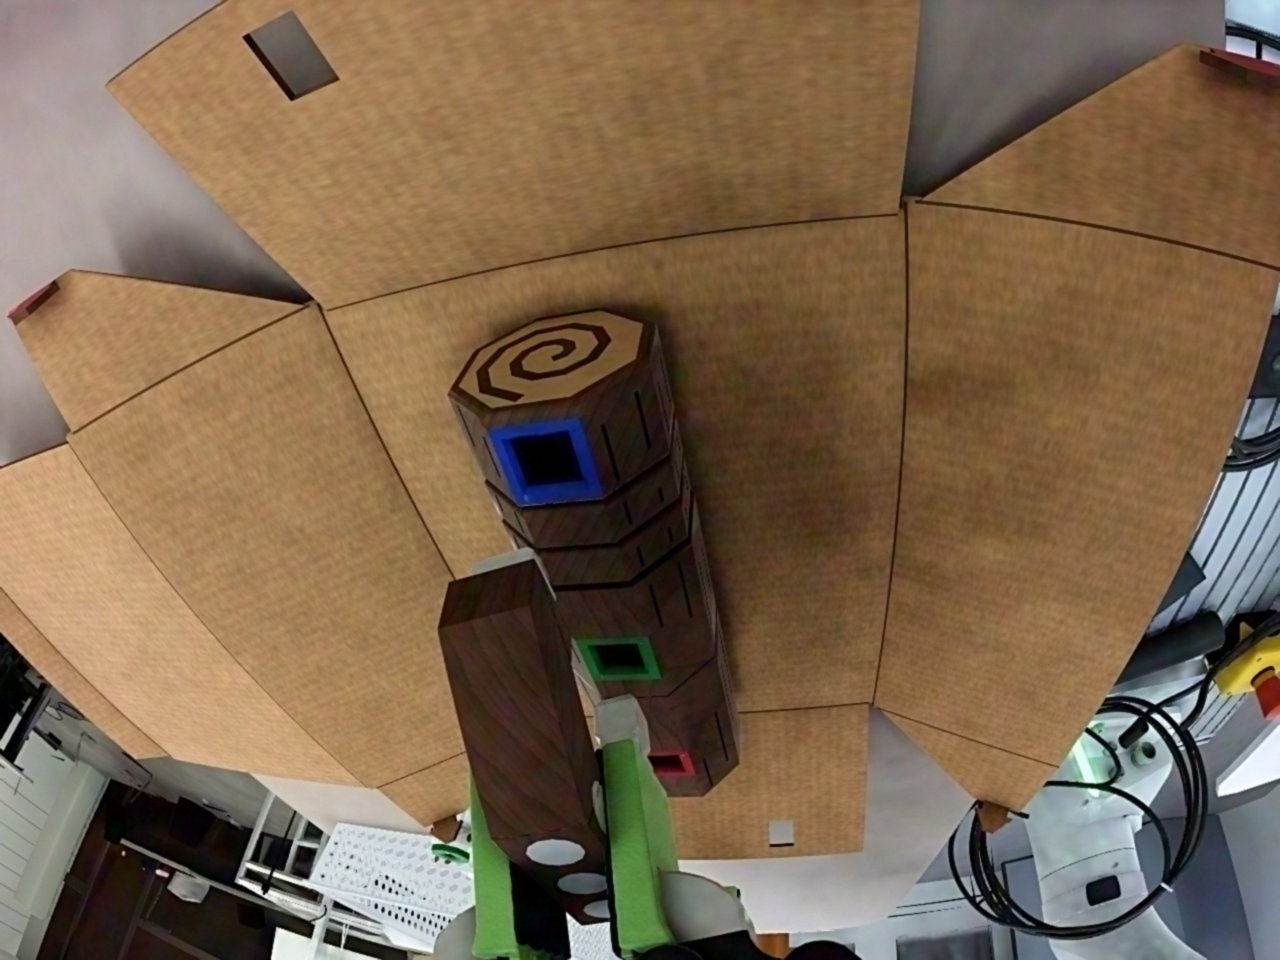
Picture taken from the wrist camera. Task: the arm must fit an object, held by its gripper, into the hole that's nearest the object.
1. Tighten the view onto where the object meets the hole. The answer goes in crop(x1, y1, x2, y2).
crop(530, 580, 710, 760)
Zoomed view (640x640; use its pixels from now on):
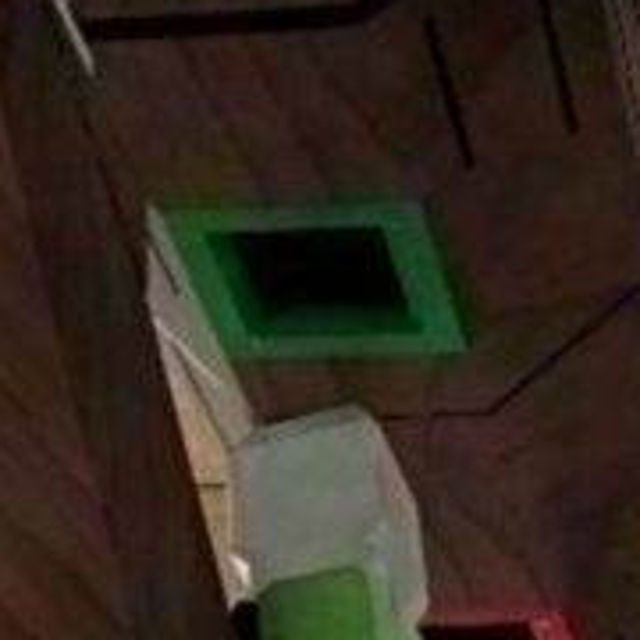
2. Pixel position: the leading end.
(320, 448)
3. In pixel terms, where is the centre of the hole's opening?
(316, 283)
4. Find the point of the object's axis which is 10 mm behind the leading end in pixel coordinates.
(328, 546)
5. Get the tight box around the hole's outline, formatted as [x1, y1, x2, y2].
[210, 230, 418, 333]
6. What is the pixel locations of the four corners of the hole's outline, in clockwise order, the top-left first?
(210, 236), (384, 230), (418, 328), (253, 333)
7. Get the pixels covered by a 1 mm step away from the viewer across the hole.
6.8
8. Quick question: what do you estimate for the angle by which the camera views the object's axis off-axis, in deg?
50°
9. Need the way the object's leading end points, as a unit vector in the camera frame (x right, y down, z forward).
[-0.08, -0.49, 0.87]
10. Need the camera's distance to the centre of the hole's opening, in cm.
18.9 cm
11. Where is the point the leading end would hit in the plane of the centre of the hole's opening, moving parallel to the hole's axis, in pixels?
(338, 309)
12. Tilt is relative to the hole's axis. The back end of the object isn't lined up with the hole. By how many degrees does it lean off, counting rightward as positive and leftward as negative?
+9°
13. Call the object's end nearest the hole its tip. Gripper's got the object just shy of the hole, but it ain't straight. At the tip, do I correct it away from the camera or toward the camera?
Toward
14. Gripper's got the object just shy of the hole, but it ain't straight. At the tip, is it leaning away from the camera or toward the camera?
Away
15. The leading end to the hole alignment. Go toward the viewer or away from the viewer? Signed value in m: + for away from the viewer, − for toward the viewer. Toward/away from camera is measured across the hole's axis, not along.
-0.003
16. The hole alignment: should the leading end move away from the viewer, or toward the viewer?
toward
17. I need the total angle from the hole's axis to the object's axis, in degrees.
14°
